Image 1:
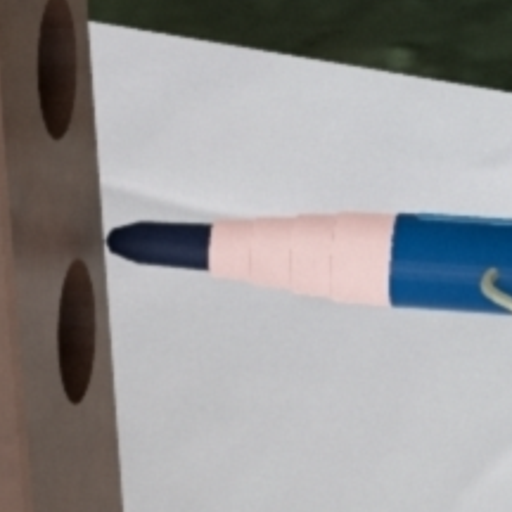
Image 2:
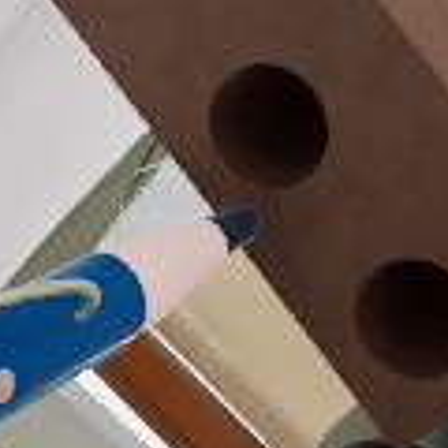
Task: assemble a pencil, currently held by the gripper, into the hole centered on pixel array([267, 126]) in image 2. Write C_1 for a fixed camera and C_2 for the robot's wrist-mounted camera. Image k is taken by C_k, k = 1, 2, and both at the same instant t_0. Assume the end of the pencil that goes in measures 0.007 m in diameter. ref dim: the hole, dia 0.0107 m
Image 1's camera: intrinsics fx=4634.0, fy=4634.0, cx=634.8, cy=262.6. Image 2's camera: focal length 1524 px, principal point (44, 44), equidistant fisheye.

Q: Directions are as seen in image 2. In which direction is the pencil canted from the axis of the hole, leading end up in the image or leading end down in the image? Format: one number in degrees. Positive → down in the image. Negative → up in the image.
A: 1

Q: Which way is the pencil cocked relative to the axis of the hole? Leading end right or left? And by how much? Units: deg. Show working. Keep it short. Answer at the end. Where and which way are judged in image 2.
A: Leading end at (254, 216)
30 mm back along its center line: (34, 336)
If it were straight, that would be at (75, 351)
The difference has a component of 43.0 px left
At about 13.21 px/mm, that's 43.0 / 13.21 = 3.3 mm
Its rear end leans asin(3.3 / 30) = 6° that way, so its leading end points right
Final answer: 6° right

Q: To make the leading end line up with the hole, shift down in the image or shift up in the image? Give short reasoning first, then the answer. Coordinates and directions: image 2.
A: Leading end at (254, 216), hole at (267, 126)
Gap along the axis ≈ 1.1 mm
Pushed straight in, it lands at (259, 212)
Its miss has a component of 86.8 px down in the image
Scale that way ≈ 11.44 px/mm
Offset = 86.8 / 11.44 = 7.6 mm
Final answer: Up

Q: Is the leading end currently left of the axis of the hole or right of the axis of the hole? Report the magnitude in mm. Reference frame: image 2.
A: 0.4 mm left
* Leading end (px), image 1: (105, 240)
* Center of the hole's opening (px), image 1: (77, 331)
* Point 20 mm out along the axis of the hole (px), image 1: (346, 336)
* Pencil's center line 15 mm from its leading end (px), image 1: (308, 254)
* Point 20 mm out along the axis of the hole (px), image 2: (158, 197)
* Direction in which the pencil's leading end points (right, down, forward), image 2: [0.60, -0.18, 0.78]
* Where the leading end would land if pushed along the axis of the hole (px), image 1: (91, 240)

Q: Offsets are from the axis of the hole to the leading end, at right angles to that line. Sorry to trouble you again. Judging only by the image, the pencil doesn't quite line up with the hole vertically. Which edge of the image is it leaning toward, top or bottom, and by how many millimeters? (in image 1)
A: Top, 6.7 mm

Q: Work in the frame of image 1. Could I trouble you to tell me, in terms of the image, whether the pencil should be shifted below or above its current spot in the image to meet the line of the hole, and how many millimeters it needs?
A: Below, 6.7 mm

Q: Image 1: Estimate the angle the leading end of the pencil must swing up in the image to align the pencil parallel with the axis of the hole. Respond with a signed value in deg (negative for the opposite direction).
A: -3

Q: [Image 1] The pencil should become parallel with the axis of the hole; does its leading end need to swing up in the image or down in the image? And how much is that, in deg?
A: 3° down
